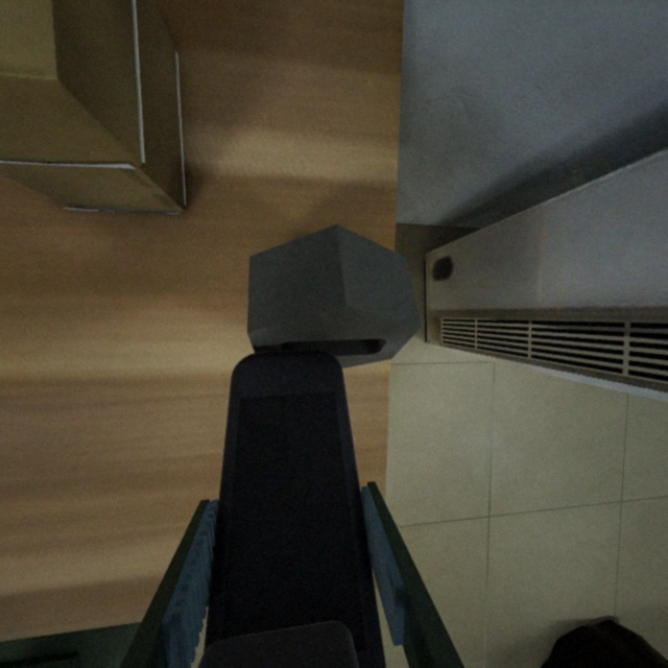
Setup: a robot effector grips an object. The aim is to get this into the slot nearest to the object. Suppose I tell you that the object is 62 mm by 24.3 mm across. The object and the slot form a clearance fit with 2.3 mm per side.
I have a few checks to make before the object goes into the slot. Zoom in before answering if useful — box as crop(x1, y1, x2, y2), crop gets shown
crop(80, 278, 470, 668)
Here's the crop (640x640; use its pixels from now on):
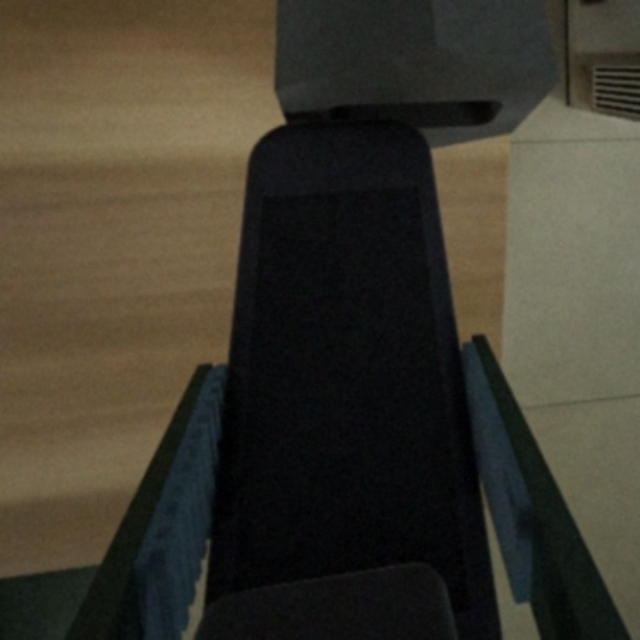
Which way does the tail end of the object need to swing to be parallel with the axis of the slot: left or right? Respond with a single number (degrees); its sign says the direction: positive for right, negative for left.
-1
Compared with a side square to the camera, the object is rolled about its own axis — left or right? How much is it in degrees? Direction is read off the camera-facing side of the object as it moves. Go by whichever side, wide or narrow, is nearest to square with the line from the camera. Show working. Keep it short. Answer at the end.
Across its leading end, its midline runs from x=281, y=134 to x=400, y=127
Square to the camera, that would run from x=280, y=133 to x=400, y=128
So it's rolled about 2° left
Answer: left, 2°
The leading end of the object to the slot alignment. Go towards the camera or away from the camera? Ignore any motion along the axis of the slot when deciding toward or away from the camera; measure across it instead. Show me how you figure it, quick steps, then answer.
Leading end at x=341, y=130, slot at x=413, y=116
Gap along the axis ≈ 5.3 mm
Pushed straight in, it lands at x=341, y=117
Its miss has a component of 3.5 px towards the camera
Scale that way ≈ 0.9 px/mm
Offset = 3.5 / 0.9 = 3.9 mm
Answer: away
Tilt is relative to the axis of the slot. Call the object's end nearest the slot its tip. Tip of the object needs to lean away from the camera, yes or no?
No
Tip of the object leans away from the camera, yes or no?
Yes
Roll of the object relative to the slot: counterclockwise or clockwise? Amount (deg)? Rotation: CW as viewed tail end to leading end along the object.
counterclockwise, 1°
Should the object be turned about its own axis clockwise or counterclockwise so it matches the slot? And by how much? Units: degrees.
clockwise, 1°
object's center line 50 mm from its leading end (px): x=345, y=268
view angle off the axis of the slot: 70°
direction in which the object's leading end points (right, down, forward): [-0.11, -0.81, 0.58]
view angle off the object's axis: 58°
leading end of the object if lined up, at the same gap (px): x=415, y=129
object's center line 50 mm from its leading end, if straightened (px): x=345, y=275
